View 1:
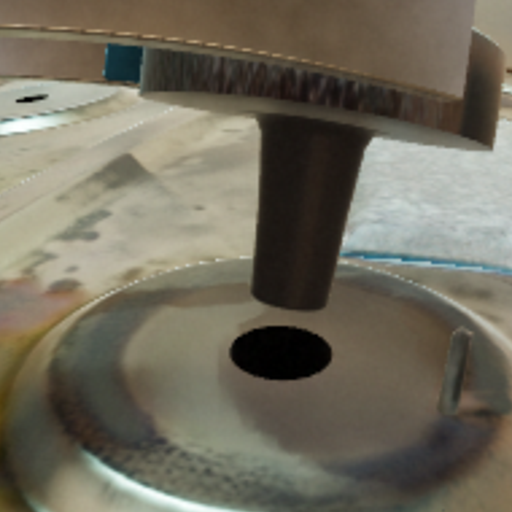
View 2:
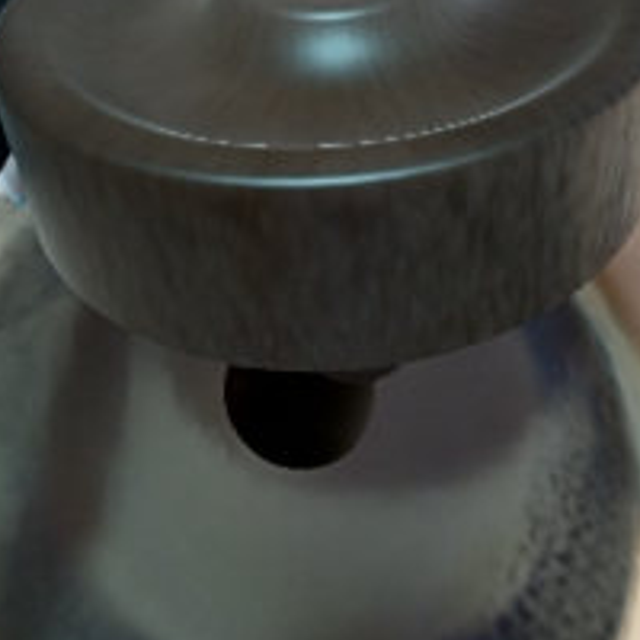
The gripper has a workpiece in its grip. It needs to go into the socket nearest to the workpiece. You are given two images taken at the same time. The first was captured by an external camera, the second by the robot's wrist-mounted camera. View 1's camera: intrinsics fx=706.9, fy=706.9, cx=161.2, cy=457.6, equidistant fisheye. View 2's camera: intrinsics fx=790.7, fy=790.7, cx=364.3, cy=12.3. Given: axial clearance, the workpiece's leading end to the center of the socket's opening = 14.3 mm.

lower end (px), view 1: (288, 302)
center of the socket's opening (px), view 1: (281, 351)
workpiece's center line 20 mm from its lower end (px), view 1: (304, 198)
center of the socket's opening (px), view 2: (300, 387)
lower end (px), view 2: (359, 337)
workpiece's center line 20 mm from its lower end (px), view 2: (351, 220)
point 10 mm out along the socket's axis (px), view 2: (312, 351)
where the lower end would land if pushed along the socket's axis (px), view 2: (339, 389)
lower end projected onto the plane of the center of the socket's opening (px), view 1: (287, 365)

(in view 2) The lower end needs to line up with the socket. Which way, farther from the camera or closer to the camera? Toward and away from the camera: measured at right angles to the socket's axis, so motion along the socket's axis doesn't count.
closer

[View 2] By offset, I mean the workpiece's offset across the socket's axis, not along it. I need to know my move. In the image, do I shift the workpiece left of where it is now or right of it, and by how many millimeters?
Left of it, 5.1 mm

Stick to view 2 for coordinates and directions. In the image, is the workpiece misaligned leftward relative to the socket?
No

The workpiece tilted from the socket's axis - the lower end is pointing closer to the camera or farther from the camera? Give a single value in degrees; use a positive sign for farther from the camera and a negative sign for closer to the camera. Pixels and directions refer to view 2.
-6

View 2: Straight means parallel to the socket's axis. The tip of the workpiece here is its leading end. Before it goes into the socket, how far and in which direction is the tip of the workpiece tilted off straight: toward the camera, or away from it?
6° toward the camera

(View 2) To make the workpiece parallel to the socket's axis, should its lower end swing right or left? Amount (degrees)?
17° left

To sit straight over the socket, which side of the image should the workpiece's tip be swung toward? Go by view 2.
Left
